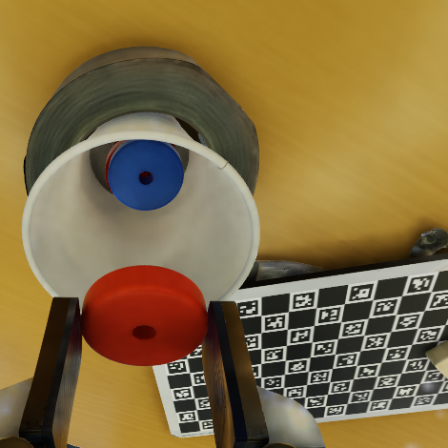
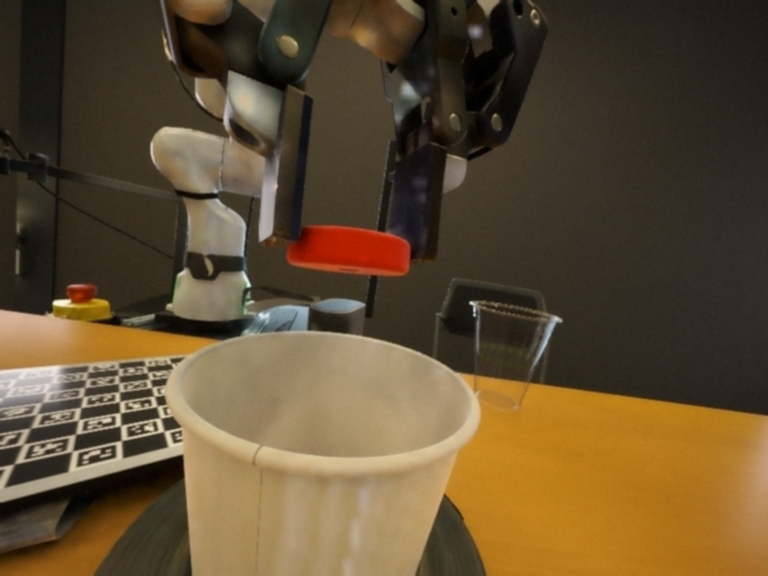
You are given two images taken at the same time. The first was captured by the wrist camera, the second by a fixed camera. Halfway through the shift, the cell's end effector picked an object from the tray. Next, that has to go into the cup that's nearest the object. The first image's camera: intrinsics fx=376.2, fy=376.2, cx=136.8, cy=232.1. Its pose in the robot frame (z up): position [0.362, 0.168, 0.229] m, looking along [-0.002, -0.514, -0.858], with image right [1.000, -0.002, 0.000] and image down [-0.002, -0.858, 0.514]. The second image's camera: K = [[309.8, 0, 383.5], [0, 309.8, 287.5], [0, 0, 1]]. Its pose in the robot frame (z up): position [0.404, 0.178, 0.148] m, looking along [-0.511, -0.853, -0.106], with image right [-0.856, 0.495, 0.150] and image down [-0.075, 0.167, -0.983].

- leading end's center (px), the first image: [144, 306]
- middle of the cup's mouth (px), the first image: [141, 246]
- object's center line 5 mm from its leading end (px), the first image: [144, 319]
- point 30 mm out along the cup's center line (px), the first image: [142, 298]
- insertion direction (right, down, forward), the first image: [0.00, -0.51, 0.86]
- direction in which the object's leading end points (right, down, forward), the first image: [0.01, -0.63, 0.78]
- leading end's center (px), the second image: [348, 270]
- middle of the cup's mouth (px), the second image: [336, 371]
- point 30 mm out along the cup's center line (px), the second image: [349, 279]
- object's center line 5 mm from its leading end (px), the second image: [349, 254]
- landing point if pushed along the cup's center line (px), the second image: [334, 370]
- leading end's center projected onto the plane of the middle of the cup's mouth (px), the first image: [142, 247]
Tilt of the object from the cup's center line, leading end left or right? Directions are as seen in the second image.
right
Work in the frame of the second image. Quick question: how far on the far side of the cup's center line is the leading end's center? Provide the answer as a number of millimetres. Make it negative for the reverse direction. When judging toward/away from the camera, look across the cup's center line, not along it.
0.3
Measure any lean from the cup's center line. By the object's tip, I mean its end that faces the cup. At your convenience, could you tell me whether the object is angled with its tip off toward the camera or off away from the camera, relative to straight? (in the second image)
Toward
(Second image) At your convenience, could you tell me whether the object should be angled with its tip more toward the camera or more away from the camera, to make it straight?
Away
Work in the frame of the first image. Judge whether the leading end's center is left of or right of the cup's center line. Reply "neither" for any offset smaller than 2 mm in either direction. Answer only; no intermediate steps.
neither
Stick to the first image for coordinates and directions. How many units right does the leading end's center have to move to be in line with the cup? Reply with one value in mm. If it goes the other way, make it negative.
-0.4
